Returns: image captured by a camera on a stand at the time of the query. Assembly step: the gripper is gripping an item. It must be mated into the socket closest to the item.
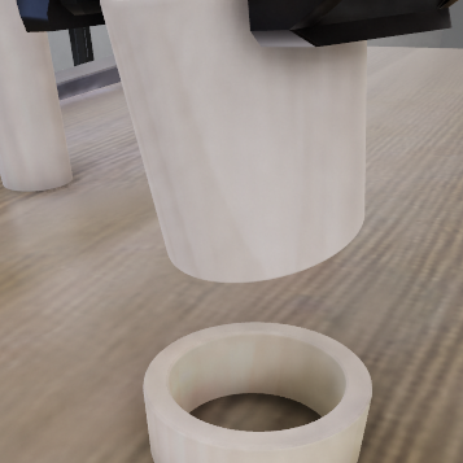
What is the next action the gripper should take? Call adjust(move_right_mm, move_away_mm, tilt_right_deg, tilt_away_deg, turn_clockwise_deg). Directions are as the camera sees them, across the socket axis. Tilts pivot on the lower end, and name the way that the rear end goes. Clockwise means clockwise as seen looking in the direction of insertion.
adjust(0.0, 0.6, 10, 7, 0)
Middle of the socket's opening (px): (256, 375)
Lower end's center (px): (262, 228)
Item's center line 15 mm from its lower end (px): (247, 111)
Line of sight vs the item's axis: 64.3°
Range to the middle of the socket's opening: 10.3 cm
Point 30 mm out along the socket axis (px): (263, 192)
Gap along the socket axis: 25 mm
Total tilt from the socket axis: 11.8°
